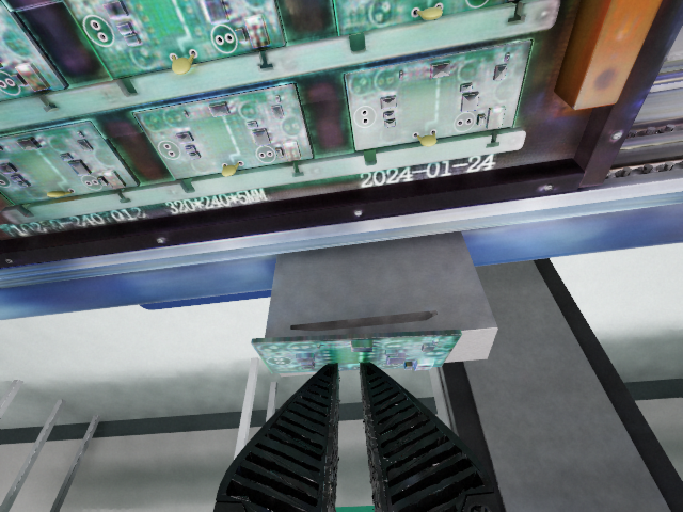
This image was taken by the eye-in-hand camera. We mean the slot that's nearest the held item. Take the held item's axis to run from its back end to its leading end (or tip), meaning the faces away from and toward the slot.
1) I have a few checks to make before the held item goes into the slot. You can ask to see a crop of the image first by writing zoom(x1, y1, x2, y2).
zoom(110, 120, 490, 500)
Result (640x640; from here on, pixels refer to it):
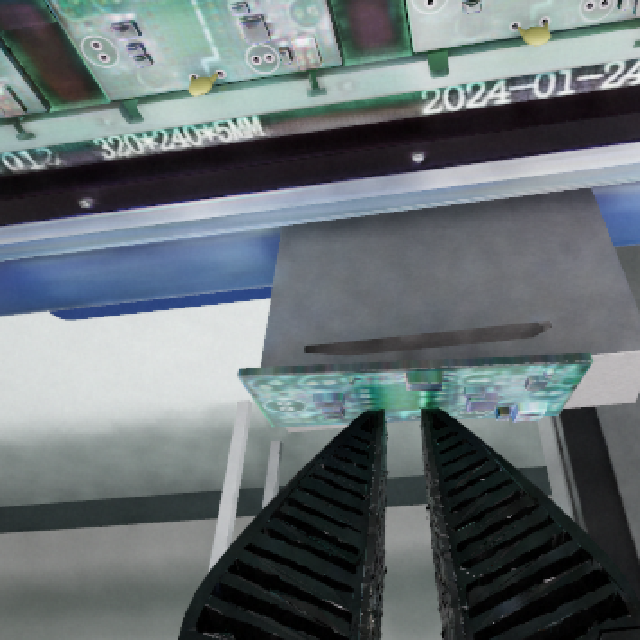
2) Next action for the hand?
Tilt the held item's back end 5.7° left and 7.6° to the far side, pivoting on its leading end. Move the held item 8 mm right and 24 mm to the far side. Then push it straight in.
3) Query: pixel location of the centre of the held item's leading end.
[415, 421]
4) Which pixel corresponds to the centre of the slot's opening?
[425, 341]
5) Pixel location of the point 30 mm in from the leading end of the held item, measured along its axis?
[414, 372]
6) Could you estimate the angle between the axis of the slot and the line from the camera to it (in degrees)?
31.4°
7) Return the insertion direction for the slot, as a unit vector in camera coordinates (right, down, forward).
[0.16, 0.66, 0.73]
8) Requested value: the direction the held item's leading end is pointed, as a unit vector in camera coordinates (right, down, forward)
[0.04, 0.59, 0.81]
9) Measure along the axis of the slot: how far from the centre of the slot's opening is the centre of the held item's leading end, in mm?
7 mm
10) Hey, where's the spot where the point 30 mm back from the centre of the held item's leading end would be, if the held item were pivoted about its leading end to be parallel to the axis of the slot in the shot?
[394, 357]
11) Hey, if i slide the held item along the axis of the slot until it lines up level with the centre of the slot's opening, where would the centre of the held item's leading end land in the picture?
[418, 433]
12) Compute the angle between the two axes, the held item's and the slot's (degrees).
9.5°
